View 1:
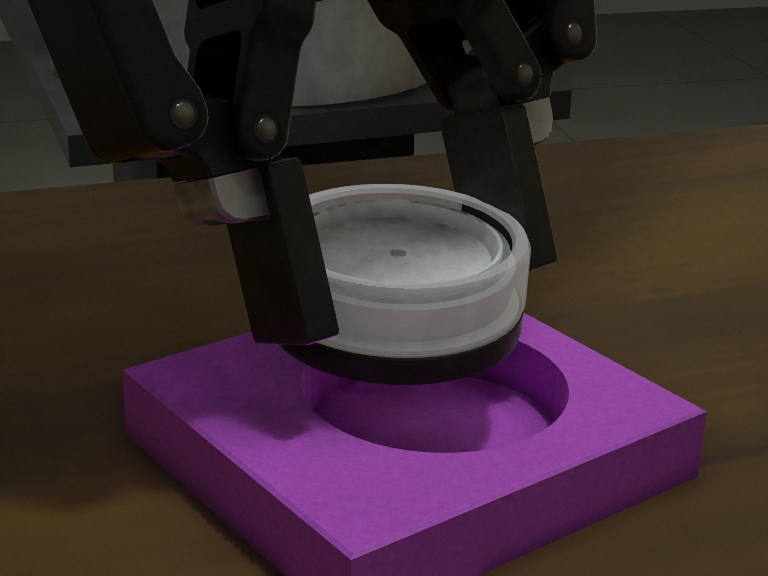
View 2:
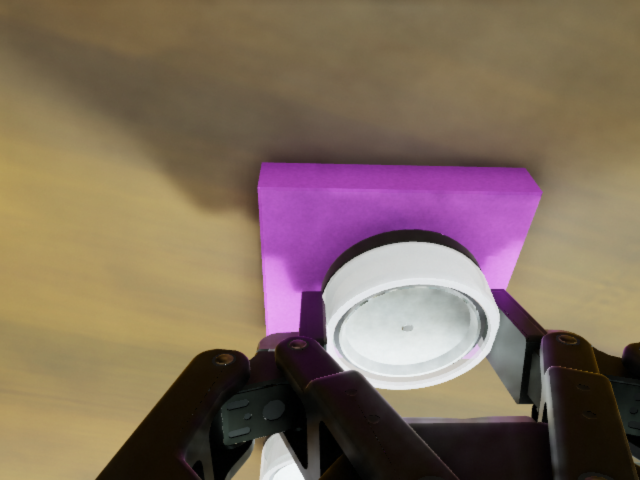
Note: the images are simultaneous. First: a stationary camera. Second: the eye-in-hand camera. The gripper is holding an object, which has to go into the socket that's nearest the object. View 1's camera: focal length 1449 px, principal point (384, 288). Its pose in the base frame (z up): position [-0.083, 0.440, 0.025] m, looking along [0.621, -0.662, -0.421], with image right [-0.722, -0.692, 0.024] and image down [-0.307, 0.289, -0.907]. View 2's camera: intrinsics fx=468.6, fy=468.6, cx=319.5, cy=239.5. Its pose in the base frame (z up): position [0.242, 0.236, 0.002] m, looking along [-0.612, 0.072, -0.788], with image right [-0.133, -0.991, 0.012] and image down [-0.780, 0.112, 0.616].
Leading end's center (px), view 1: (393, 323)
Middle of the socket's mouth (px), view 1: (434, 382)
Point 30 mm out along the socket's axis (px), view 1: (440, 262)
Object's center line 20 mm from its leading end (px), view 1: (398, 244)
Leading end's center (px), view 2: (399, 290)
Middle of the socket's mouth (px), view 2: (401, 289)
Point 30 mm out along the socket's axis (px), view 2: (414, 349)
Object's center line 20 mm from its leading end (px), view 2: (408, 333)
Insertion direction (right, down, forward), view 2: [-0.01, -0.62, 0.79]
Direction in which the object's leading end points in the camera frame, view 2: [-0.02, -0.64, 0.77]
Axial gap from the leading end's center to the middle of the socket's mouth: 12 mm
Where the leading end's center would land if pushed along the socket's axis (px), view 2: (395, 269)
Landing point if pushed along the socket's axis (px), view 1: (392, 368)
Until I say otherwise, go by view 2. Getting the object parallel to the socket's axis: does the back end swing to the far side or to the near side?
Near side
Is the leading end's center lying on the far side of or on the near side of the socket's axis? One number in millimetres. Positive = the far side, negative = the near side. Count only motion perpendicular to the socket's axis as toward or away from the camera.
-12
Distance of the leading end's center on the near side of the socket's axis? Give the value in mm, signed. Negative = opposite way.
12
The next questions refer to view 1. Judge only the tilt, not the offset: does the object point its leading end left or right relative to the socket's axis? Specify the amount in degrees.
Left, 1 degree
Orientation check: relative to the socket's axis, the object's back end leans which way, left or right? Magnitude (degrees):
Right, 1 degree
